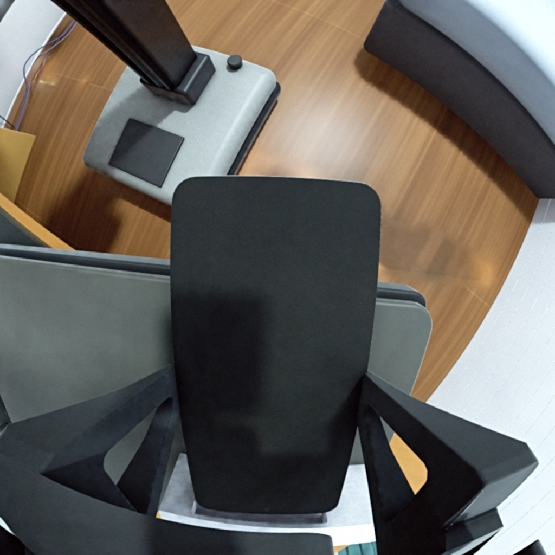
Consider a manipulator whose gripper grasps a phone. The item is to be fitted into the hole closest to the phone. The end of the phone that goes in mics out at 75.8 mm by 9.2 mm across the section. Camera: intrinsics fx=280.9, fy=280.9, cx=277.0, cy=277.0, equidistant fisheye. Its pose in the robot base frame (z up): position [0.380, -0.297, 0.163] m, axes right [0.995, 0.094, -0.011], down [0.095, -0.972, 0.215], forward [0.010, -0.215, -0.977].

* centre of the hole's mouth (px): (259, 515)
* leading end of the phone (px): (266, 508)
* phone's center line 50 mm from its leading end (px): (268, 446)
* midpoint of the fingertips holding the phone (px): (269, 380)
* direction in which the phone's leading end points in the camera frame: [-0.04, 0.99, 0.12]
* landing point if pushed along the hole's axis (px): (265, 515)
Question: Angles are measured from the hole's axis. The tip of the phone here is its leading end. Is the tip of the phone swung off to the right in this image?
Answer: Yes.
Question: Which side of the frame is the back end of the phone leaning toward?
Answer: Left
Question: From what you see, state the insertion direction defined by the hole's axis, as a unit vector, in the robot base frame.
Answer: [0.00, -1.00, 0.00]
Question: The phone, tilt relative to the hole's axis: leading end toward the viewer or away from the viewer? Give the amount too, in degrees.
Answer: toward, 5.4 degrees
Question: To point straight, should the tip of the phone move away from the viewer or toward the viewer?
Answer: away
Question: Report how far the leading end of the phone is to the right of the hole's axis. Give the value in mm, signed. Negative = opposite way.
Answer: 3.2
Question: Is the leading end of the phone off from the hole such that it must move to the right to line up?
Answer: no
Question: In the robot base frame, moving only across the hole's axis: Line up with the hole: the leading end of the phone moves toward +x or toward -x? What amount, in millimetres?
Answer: -x, 3.2 mm
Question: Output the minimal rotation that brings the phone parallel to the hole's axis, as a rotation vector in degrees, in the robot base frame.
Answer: [6, 0, -3]
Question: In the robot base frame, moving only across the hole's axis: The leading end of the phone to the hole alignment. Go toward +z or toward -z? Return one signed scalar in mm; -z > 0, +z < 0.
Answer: -0.3
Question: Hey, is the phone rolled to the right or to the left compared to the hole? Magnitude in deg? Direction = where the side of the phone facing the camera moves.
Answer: right, 0.5 degrees
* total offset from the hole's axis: 3.2 mm
